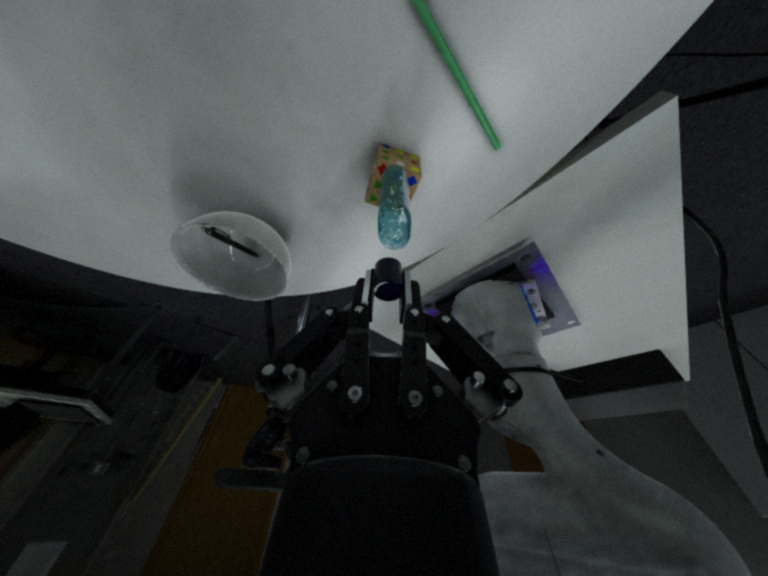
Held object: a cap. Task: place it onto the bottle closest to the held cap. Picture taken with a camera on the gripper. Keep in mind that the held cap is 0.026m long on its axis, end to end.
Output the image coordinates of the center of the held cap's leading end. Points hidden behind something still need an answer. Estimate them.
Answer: [388, 267]
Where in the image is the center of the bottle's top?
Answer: [393, 231]
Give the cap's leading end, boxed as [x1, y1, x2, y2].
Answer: [374, 257, 401, 277]
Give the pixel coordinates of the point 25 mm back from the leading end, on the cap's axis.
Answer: [388, 290]
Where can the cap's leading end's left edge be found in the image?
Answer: [374, 267]
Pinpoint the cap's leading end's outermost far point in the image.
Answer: [388, 277]
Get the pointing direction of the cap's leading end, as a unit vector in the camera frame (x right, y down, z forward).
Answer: [0.01, -0.74, 0.68]
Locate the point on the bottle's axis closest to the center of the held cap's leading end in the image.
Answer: [393, 260]
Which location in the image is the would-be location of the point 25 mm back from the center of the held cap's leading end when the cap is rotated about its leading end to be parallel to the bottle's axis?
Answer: [387, 291]
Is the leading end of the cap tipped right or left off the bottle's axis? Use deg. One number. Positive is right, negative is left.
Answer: -1
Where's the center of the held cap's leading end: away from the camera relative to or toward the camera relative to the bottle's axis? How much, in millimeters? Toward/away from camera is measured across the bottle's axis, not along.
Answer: Away, 8 mm
